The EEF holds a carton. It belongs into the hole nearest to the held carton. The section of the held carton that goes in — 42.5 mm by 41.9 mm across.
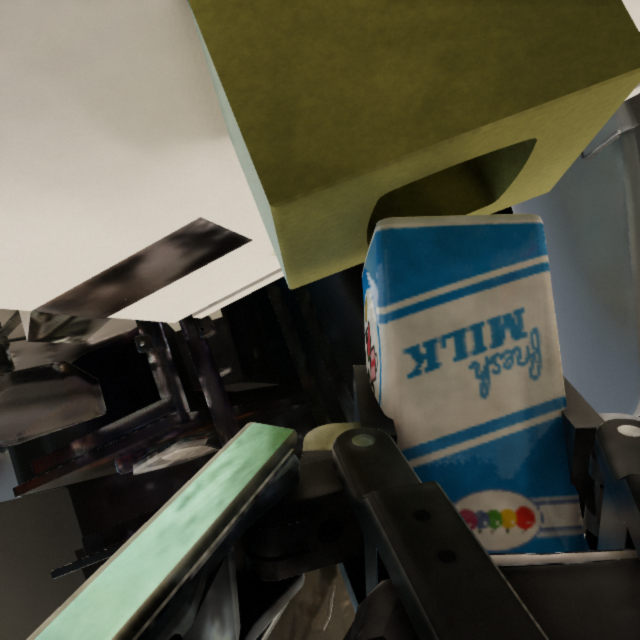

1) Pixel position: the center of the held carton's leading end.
(442, 243)
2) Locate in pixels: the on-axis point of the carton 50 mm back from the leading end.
(461, 443)
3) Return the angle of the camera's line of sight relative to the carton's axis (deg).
70°
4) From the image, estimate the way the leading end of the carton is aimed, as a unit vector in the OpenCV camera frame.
[-0.04, -0.97, 0.25]
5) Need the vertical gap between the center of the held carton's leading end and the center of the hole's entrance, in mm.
10.4 mm
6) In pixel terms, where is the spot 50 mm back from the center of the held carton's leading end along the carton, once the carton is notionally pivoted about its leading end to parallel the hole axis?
(526, 429)
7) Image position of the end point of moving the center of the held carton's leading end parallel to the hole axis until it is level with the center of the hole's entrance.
(426, 207)
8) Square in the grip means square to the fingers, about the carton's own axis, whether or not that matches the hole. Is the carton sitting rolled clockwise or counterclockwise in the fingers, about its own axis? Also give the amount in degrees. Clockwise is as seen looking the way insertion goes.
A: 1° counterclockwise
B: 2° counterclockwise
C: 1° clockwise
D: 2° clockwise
D
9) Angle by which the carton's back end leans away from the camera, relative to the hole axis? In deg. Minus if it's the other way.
-8
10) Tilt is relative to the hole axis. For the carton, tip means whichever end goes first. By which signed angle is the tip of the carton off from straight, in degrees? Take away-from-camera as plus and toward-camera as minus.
+8°
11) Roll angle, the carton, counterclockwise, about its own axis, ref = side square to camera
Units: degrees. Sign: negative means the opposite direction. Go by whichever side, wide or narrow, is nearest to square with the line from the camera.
-13
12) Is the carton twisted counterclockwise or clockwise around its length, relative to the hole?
clockwise
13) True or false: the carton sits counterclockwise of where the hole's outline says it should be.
False.
